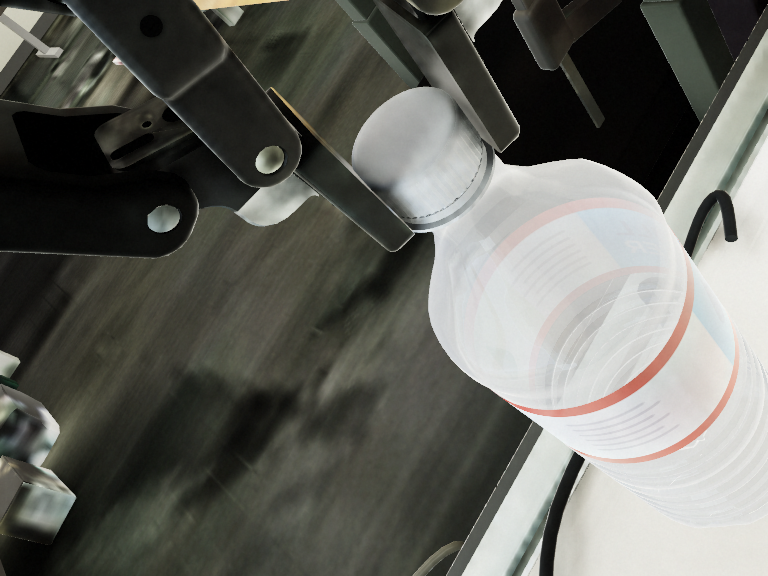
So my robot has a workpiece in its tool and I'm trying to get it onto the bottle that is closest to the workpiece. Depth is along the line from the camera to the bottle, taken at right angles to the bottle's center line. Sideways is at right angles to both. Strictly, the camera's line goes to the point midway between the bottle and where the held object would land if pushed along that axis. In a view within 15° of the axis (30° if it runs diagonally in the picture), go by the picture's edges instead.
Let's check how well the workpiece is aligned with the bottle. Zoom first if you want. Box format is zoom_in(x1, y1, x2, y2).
zoom_in(380, 130, 570, 320)
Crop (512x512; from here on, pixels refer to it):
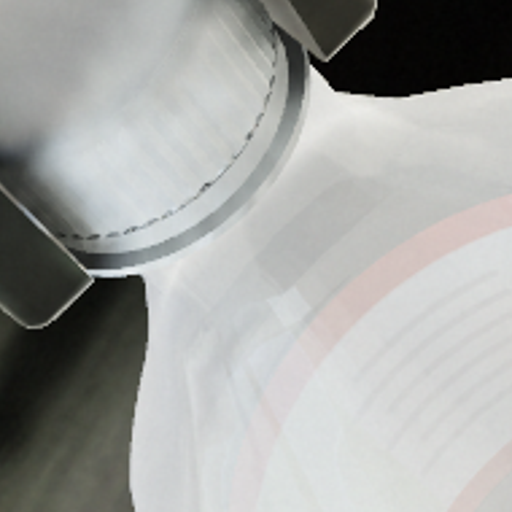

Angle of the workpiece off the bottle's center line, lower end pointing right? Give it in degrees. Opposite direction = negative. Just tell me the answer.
-3

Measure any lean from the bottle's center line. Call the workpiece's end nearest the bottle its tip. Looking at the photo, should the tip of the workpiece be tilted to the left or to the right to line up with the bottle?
To the right.

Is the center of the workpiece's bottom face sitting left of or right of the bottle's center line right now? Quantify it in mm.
Left, 2 mm

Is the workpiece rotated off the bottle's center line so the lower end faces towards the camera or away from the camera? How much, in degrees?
Away, 7°

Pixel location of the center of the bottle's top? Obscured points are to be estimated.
(248, 197)

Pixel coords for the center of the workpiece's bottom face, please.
(158, 132)

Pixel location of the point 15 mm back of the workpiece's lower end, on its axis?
(65, 24)

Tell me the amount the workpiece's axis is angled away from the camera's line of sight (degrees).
46°

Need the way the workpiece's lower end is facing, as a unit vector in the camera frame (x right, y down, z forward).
[0.53, 0.43, 0.73]

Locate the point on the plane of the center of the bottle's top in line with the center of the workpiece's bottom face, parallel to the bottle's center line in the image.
(237, 212)

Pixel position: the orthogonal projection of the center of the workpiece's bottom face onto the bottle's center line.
(170, 116)
